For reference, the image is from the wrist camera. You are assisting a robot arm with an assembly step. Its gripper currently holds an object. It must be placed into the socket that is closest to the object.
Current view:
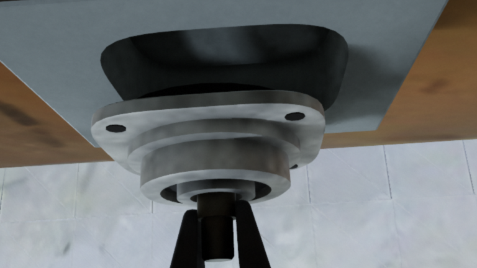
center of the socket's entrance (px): x=229, y=86
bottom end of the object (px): x=214, y=124
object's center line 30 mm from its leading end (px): x=217, y=237
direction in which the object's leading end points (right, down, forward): [-0.05, -0.93, 0.38]
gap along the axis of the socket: 7.5 mm
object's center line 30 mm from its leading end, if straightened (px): x=217, y=237
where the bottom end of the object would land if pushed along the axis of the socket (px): x=213, y=98

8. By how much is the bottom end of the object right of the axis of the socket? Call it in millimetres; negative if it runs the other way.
-4.4

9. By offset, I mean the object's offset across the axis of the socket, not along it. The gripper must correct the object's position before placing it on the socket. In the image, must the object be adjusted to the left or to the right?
To the right

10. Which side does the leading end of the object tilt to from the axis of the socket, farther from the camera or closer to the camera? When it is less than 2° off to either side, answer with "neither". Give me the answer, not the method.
neither

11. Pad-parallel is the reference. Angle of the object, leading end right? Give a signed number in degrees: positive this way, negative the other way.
2

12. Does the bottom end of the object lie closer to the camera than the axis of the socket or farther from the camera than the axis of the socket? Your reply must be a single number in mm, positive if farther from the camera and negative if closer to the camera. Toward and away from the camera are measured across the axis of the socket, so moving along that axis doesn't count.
7.8

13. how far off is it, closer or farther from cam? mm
farther, 7.8 mm
